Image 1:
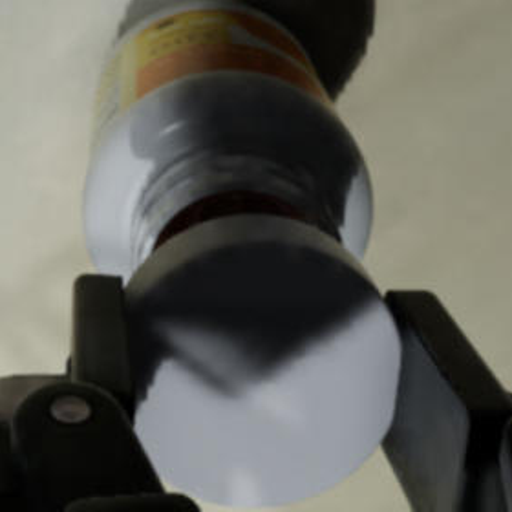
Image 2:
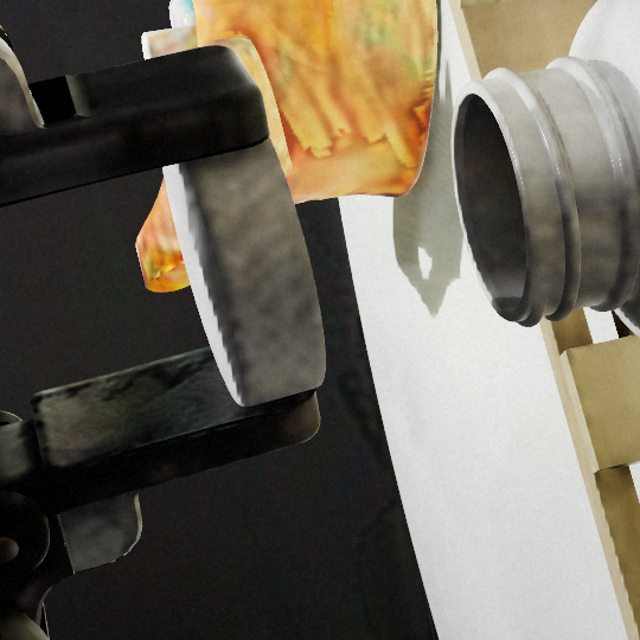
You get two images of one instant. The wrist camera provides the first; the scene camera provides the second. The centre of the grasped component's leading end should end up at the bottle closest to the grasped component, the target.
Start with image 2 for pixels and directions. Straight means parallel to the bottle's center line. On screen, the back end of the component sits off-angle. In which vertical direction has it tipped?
Down

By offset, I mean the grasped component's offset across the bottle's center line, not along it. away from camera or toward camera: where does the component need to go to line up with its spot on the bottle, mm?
away from camera, 4.2 mm

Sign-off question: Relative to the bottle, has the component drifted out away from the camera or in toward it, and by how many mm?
In toward the camera, 4.2 mm

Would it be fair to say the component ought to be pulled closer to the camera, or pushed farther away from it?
pushed

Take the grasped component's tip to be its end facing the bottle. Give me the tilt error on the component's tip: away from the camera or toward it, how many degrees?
Away from the camera, 2°

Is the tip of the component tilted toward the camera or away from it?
away

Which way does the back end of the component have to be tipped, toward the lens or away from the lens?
Away from the lens
